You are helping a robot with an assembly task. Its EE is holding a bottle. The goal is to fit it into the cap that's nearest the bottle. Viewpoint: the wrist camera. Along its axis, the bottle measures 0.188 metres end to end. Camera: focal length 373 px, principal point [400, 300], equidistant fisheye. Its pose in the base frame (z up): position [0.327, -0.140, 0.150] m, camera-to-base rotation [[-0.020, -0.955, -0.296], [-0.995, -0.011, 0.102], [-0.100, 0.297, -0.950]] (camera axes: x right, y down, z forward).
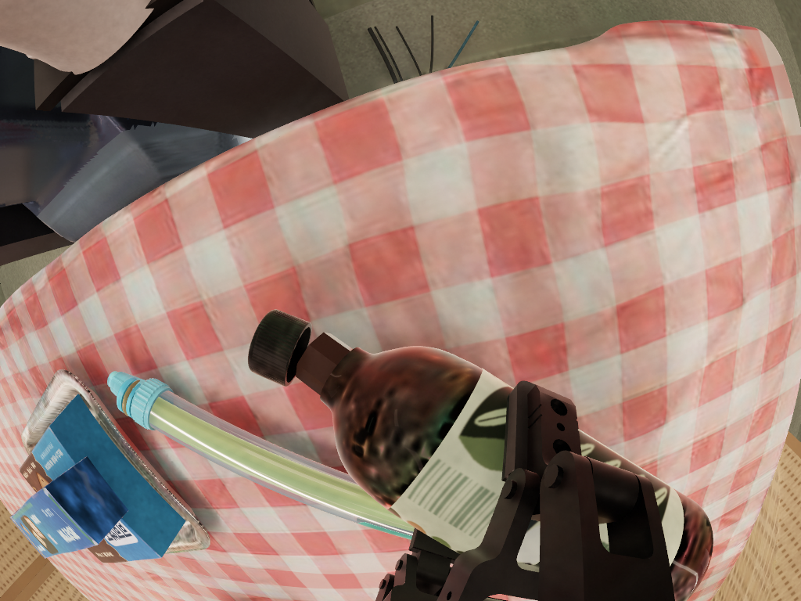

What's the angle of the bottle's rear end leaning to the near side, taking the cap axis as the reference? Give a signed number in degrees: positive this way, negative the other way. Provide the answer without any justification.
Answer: 10
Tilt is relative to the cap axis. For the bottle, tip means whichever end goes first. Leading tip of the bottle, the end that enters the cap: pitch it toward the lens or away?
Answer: Toward the lens
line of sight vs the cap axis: 79°
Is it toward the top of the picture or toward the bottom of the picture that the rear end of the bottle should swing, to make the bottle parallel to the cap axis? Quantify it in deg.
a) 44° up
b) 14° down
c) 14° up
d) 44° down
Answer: c
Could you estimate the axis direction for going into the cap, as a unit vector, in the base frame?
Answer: [0.35, 0.94, 0.00]
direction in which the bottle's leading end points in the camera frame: [-0.82, -0.52, 0.22]
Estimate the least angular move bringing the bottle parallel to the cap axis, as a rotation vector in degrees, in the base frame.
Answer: [15, -6, 7]
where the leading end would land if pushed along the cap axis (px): [300, 349]
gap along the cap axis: 6 mm
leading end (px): [313, 354]
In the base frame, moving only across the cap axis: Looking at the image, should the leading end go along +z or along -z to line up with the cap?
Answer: +z
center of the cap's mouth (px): [298, 355]
